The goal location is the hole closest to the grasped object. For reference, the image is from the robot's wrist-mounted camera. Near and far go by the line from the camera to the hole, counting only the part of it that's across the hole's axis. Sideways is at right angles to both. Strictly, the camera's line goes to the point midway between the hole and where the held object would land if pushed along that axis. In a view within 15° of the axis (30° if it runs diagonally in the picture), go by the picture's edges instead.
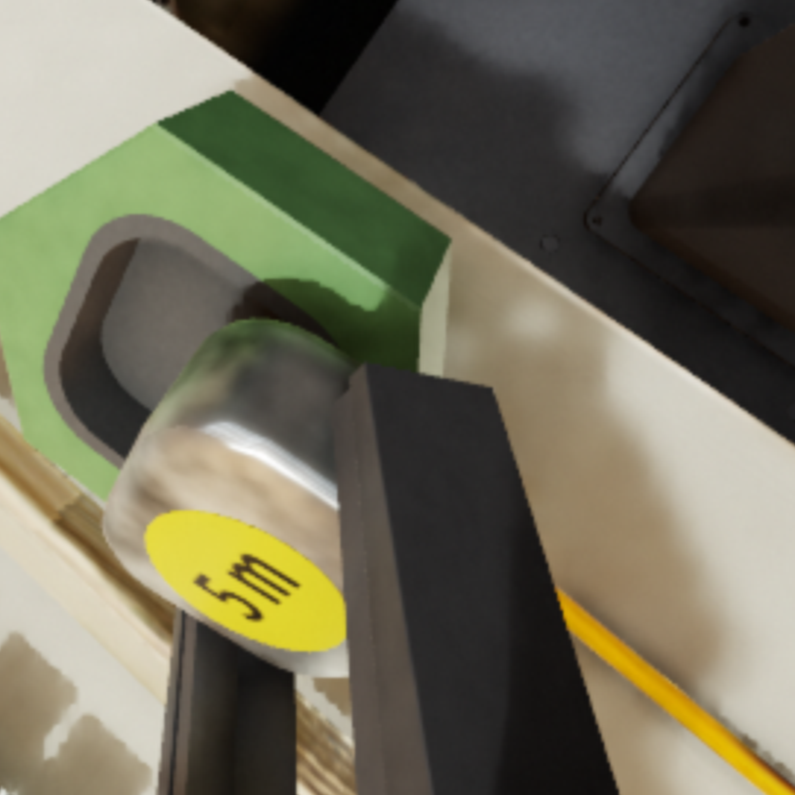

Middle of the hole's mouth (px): (182, 388)
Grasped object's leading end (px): (309, 445)
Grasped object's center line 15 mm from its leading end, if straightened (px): (278, 501)
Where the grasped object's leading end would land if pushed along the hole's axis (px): (324, 416)
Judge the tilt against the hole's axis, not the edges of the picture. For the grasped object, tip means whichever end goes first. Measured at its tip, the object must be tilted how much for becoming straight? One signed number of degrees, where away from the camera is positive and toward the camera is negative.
+9°
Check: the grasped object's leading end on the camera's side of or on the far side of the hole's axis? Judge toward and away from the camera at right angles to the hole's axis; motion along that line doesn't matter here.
Camera's side
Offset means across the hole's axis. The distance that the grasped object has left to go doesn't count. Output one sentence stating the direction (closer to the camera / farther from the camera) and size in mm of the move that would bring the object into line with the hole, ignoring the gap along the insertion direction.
Move it 18.9 mm farther from the camera.
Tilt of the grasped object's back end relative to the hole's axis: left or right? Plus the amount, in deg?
6 degrees right
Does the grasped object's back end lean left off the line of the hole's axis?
No
